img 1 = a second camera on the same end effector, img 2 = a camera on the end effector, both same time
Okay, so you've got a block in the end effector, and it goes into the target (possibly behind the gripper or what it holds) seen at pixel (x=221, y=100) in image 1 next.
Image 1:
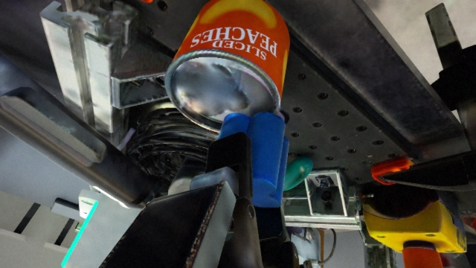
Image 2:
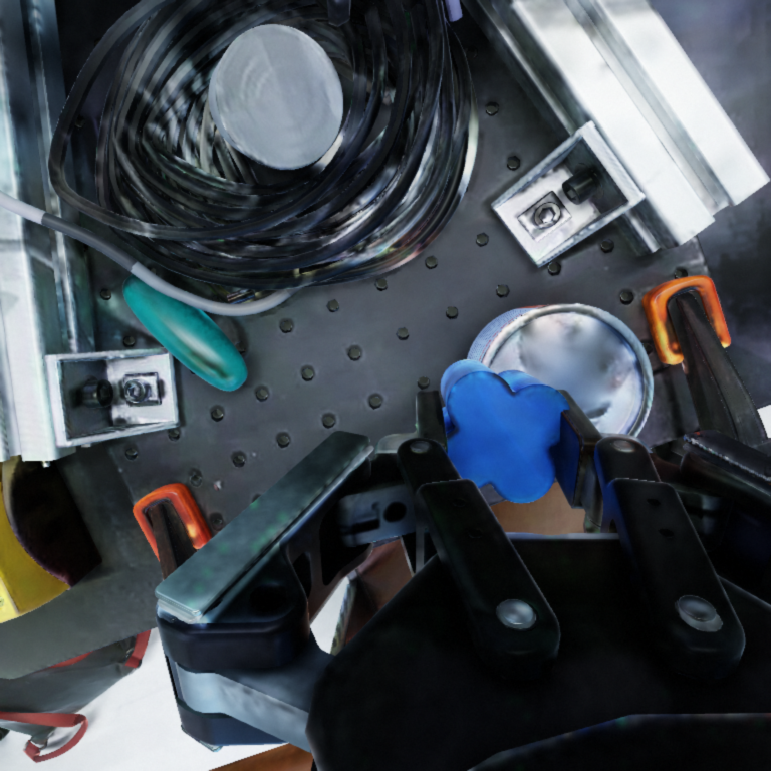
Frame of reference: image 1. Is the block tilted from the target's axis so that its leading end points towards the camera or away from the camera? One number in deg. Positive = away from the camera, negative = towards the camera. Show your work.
Leading end at (256, 132)
10 mm back along its center line: (253, 145)
If it were straight, that would be at (253, 145)
The difference has a component of 0.0 px away from the camera
At about 0.94 px/mm, that's 0.0 / 0.94 = 0.0 mm
Its tail end leans asin(0.0 / 10) = 0° that way
=> 0
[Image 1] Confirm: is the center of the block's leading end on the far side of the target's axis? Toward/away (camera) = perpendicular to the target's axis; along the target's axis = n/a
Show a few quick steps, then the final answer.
Image 1: leading end at (256, 132), target at (221, 100)
Image 2: leading end at (483, 413), target at (563, 391)
Let g be the gap along the axis, d the offset away from image 1's camera, and s the offset to the right in image 1
s ≈ 24.7 mm
In image 1 it looks 11.0 mm out along the axis: 0.76 g + 0.65 d - 0.08 s = 11.0
In image 2 it looks -20.3 mm out along the axis: 0.31 g - 0.94 d - 0.17 s = -20.3
Solving: g = 1.9 mm, d = 17.8 mm
=> Yes
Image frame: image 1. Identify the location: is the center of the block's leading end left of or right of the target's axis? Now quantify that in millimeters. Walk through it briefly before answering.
Leading end at (256, 132), target at (221, 100)
Gap along the axis ≈ 1.8 mm
Pushed straight in, it lands at (257, 130)
Its miss has a component of 42.5 px right
Scale that way ≈ 1.72 px/mm
Offset = 42.5 / 1.72 = 24.7 mm
=> Right, 24.7 mm
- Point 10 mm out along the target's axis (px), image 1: (216, 113)
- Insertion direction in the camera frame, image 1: [0.21, -0.80, 0.57]
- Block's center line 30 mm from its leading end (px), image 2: (496, 431)
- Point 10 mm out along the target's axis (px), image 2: (571, 395)
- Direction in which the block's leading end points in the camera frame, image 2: [0.05, -0.14, 0.99]
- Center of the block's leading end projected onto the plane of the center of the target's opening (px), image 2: (483, 412)
